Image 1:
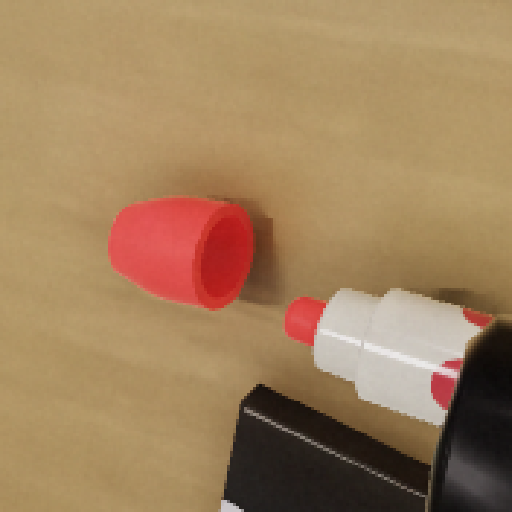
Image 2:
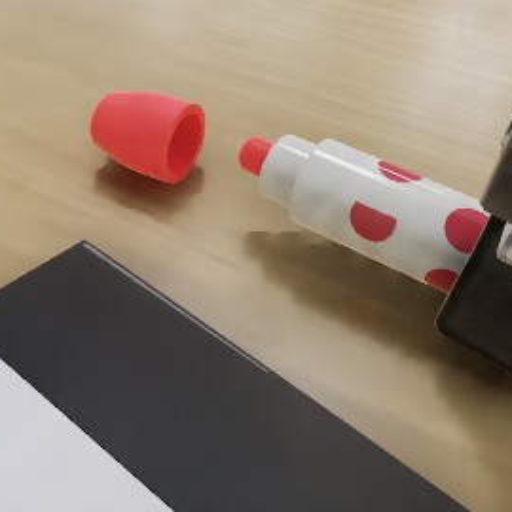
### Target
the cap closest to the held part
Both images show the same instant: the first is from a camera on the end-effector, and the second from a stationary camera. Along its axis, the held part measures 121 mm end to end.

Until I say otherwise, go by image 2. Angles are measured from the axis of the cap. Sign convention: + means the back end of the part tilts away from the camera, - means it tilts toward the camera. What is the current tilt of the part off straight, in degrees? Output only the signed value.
-5

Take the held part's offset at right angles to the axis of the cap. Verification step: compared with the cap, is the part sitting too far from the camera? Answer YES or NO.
NO

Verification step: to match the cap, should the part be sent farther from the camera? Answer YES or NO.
YES

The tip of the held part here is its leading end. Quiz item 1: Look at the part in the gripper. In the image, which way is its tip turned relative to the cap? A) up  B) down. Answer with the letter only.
A

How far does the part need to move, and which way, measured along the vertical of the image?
2 mm toward the bottom

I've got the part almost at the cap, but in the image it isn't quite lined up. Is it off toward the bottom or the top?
top

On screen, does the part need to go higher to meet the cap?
No
